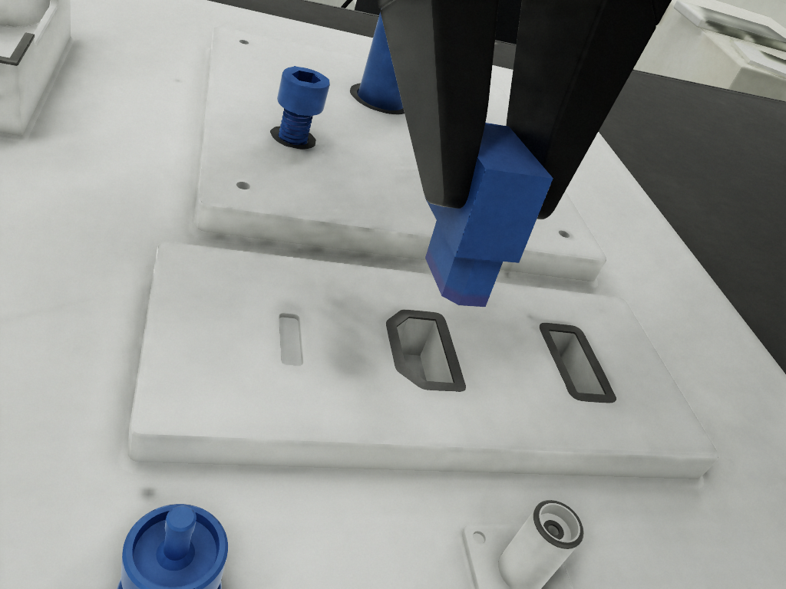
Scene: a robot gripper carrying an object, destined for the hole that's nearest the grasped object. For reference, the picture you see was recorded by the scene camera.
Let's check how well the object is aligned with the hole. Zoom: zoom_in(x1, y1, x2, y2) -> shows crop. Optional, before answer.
zoom_in(240, 30, 650, 440)
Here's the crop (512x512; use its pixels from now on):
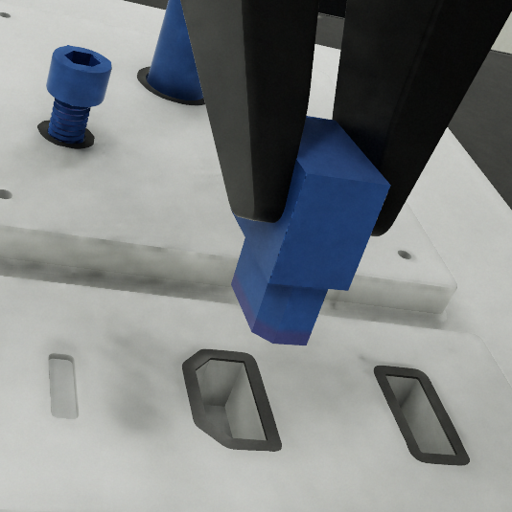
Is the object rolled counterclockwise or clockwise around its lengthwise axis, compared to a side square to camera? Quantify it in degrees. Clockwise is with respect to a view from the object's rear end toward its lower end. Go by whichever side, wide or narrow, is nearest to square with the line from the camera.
26° counterclockwise
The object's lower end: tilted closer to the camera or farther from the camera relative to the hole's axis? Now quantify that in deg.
4° closer
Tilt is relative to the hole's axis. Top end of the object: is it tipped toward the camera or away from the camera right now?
away
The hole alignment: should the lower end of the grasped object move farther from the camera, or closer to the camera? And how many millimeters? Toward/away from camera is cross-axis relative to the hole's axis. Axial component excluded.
0.4 mm farther
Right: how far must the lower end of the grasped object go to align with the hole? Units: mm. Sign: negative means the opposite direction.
0.2
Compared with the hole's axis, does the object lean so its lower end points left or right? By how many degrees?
4° right
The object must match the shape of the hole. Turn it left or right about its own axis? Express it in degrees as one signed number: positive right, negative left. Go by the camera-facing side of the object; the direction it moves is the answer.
0
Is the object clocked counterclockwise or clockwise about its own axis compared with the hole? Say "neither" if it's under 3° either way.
neither
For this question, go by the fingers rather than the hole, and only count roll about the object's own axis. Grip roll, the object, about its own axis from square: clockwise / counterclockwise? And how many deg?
0°
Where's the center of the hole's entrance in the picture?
(228, 396)
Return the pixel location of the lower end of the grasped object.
(264, 309)
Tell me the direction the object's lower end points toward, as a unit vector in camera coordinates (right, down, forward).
[-0.23, 0.81, 0.54]
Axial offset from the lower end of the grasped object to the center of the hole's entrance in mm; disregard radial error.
19.3 mm
